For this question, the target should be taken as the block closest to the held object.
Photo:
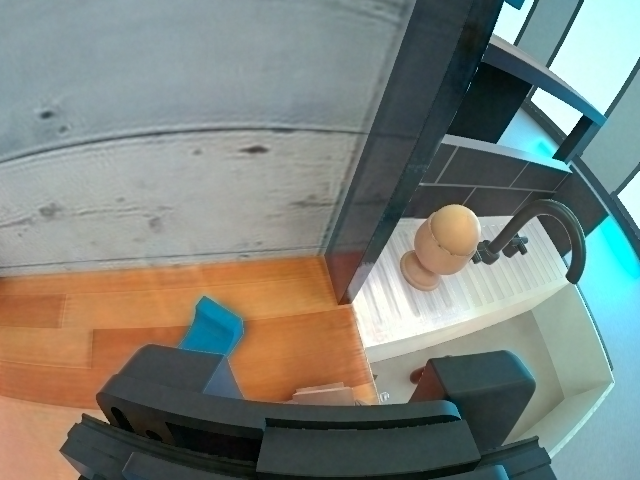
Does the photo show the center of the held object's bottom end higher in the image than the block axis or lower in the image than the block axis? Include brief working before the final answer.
Leading end at (326, 413), block at (324, 408)
Gap along the axis ≈ 7.9 mm
Pushed straight on, it lands at (323, 413)
Its miss has a component of 5.9 px toward the bottom of the picture
Scale that way ≈ 1.57 px/mm
Offset = 5.9 / 1.57 = 3.8 mm
=> Lower

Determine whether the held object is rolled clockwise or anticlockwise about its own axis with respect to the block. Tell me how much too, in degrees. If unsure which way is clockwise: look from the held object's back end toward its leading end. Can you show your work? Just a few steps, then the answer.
Across its leading end, its midline runs from (300, 415) to (351, 410)
Matched to the block, that would run from (301, 417) to (351, 408)
So it's rolled about 3° clockwise
=> Clockwise, 3°

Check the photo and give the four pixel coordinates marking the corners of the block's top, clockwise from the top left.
(295, 388), (343, 381), (352, 425), (303, 435)

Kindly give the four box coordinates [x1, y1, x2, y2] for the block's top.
[295, 381, 352, 435]

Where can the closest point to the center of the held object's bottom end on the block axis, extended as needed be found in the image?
(326, 407)
